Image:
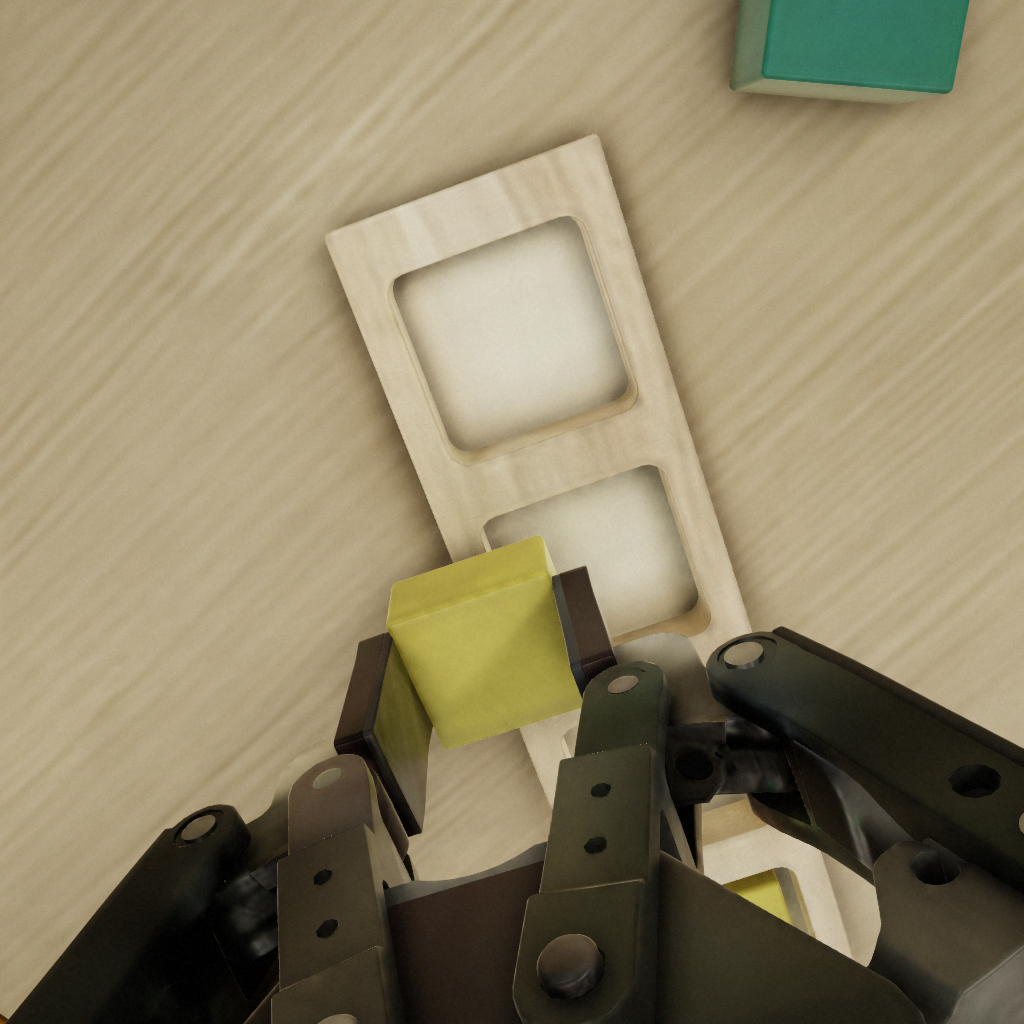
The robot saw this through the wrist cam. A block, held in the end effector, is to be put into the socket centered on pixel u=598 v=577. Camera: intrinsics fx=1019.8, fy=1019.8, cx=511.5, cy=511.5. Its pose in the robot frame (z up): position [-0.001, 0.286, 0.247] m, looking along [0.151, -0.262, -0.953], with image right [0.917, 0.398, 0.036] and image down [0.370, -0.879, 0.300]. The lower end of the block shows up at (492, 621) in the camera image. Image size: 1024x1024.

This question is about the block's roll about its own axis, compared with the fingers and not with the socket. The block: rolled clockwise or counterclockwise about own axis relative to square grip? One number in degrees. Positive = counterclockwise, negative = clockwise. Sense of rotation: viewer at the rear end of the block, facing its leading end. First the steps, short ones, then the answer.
Across its leading end, its midline runs from (418, 645) to (566, 597)
Square in the fingers, that would run from (418, 645) to (566, 597)
So it's rolled about 0°
So: 0
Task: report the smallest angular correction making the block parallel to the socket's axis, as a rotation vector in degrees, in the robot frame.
[-6, -3, 0]
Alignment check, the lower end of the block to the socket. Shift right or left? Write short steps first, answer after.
Leading end at (492, 621), socket at (598, 577)
Gap along the axis ≈ 4.9 mm
Pushed straight in, it lands at (491, 611)
Its miss has a component of 110.7 px left
Scale that way ≈ 4.84 px/mm
Offset = 110.7 / 4.84 = 22.9 mm
So: right
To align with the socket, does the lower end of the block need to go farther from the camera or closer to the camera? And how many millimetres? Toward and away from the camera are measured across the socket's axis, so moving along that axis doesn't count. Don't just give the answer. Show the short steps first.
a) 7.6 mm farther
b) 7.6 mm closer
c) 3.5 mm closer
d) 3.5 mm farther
Leading end at (492, 621), socket at (598, 577)
Gap along the axis ≈ 4.9 mm
Pushed straight in, it lands at (491, 611)
Its miss has a component of 15.5 px farther from the camera
Scale that way ≈ 4.48 px/mm
Offset = 15.5 / 4.48 = 3.5 mm
So: c
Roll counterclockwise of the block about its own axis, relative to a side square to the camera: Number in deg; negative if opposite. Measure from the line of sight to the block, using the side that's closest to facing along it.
18
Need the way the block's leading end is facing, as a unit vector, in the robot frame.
[-0.05, 0.10, -0.99]
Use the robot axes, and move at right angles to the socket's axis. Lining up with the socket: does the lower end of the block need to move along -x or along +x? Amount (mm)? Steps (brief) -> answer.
Move right ≈ 22.9 mm, along [0.84, 0.55, 0.00]
Move farther from the camera ≈ -3.5 mm, along [0.55, -0.84, 0.00]
x: 22.9 × 0.84 + -3.5 × 0.55 = 17.3 mm
So: +x, 17.3 mm
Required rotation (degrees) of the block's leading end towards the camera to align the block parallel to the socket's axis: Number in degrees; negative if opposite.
-6
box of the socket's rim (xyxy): [475, 459, 715, 688]
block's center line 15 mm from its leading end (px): (493, 661)
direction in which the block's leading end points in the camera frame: [-0.04, -0.41, 0.91]
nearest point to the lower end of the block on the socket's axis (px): (600, 586)
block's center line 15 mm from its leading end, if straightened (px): (493, 653)
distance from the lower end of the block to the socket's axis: 23.2 mm
